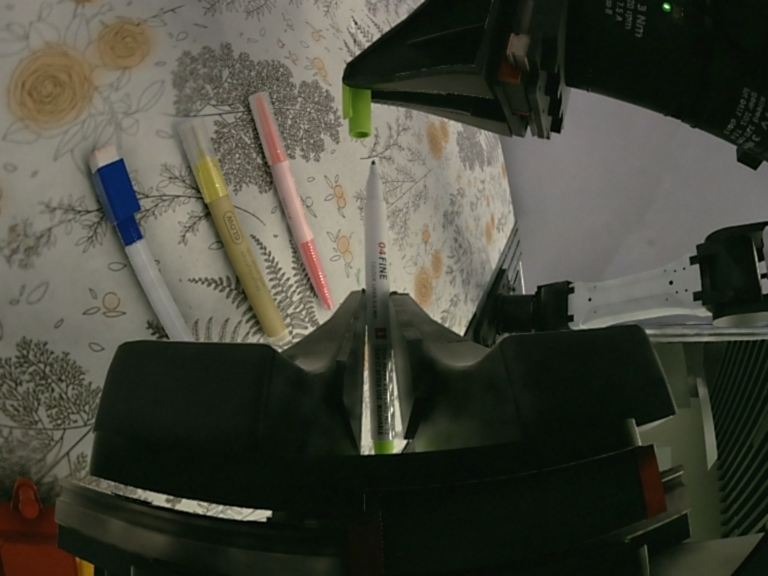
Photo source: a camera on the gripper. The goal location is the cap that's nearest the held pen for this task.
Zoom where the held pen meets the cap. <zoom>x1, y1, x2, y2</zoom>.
<zoom>320, 100, 430, 210</zoom>
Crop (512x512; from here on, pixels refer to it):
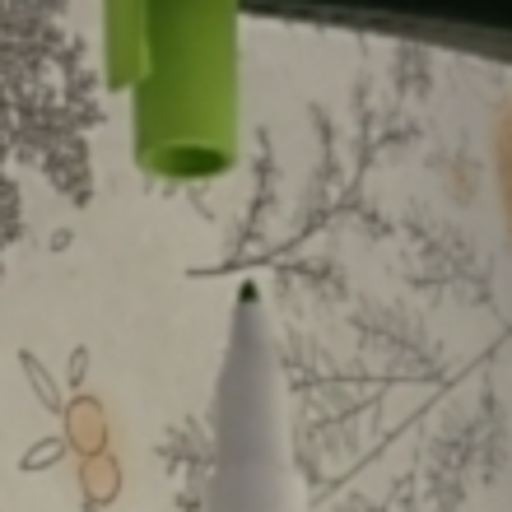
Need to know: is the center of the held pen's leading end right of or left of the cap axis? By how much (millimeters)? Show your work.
Leading end at (248, 279), cap at (186, 161)
Gap along the axis ≈ 14.4 mm
Pushed straight in, it lands at (245, 153)
Its miss has a component of 59.6 px right
Scale that way ≈ 9.53 px/mm
Offset = 59.6 / 9.53 = 6.3 mm
So: 6.3 mm right
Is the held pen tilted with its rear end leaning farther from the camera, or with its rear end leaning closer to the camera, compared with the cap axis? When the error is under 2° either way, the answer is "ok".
Closer
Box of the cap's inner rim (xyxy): [146, 145, 225, 176]
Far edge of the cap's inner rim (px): (187, 176)
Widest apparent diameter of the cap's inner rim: 79 px
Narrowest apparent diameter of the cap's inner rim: 30 px
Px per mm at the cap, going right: 9.5
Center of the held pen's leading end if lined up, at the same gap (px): (187, 286)
